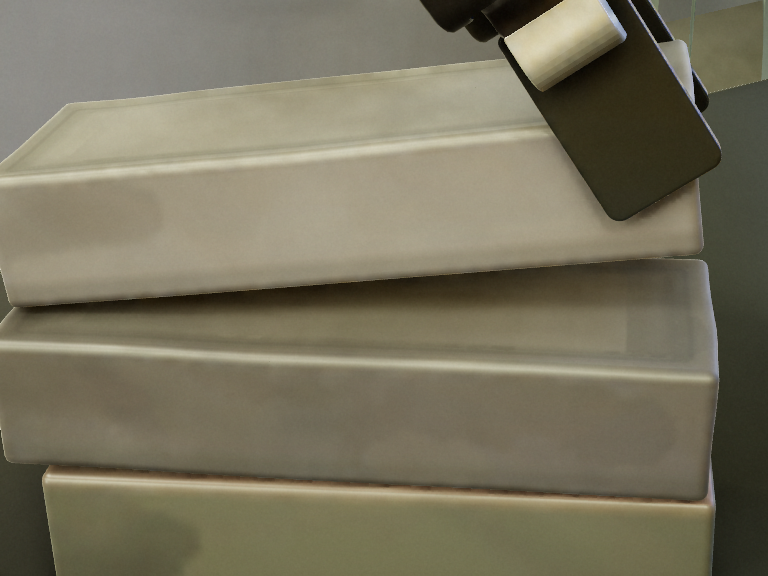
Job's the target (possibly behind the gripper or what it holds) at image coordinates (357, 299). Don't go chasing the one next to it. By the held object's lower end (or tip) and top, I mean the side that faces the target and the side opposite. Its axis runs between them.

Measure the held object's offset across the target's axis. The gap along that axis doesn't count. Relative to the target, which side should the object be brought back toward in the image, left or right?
Left
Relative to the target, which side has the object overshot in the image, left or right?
Right
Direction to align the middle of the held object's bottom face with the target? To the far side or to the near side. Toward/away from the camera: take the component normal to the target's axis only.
near side
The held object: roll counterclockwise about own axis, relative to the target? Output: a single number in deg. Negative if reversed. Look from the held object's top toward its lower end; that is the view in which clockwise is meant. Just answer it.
+1
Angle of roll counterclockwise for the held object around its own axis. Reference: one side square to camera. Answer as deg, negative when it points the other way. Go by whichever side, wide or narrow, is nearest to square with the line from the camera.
-12
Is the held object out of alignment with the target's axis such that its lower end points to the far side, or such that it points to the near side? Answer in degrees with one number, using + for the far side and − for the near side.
-2
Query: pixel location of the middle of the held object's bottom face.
(362, 235)
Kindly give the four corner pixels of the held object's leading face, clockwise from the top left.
(88, 217), (694, 162), (704, 257), (9, 312)
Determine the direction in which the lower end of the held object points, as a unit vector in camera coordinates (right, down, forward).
[0.15, 0.91, 0.39]
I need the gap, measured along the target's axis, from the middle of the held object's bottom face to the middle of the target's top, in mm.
7.5 mm
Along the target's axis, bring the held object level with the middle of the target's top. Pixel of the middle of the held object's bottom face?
(364, 270)
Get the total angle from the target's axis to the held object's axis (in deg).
7°
